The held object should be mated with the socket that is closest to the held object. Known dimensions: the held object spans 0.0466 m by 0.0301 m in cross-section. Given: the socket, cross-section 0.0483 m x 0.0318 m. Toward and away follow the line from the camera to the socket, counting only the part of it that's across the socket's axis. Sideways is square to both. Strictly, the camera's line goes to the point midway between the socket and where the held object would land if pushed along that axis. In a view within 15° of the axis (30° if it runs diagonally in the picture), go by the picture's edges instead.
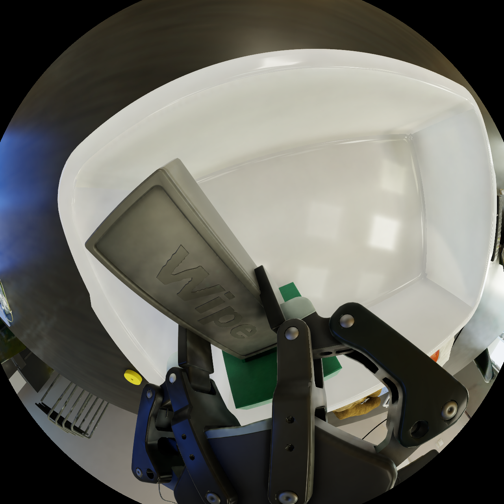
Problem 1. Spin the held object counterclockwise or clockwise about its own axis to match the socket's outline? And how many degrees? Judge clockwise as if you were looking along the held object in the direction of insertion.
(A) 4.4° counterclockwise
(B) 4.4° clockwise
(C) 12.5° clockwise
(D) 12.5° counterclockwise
A

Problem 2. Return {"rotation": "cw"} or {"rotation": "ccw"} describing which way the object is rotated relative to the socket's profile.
{"rotation": "cw"}

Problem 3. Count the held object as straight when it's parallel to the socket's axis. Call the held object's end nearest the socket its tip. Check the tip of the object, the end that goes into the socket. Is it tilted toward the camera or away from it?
Toward the camera

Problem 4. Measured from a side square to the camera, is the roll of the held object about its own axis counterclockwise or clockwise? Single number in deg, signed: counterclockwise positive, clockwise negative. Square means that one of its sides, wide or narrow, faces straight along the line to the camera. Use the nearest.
-30.2

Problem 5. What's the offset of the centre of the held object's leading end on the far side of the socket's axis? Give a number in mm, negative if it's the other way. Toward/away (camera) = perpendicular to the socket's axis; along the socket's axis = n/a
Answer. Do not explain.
-0.4

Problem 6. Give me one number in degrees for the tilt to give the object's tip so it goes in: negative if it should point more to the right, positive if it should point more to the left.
+12.5°

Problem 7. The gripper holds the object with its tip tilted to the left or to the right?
The tip is tilted to the right.

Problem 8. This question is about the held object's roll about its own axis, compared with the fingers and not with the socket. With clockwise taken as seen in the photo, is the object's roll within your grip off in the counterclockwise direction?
No

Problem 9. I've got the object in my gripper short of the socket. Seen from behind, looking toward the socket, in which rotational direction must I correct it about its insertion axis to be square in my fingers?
Counter-clockwise
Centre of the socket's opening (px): [266, 335]
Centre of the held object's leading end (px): [264, 333]
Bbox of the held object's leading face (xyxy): [236, 305, 298, 360]
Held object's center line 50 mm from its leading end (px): [227, 300]
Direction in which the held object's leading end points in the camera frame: [0.47, 0.67, 0.58]
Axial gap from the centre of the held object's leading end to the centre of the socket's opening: 6.6 mm
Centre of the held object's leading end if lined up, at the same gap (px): [264, 332]
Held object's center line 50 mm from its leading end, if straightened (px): [246, 297]
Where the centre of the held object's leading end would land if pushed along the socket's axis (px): [266, 336]
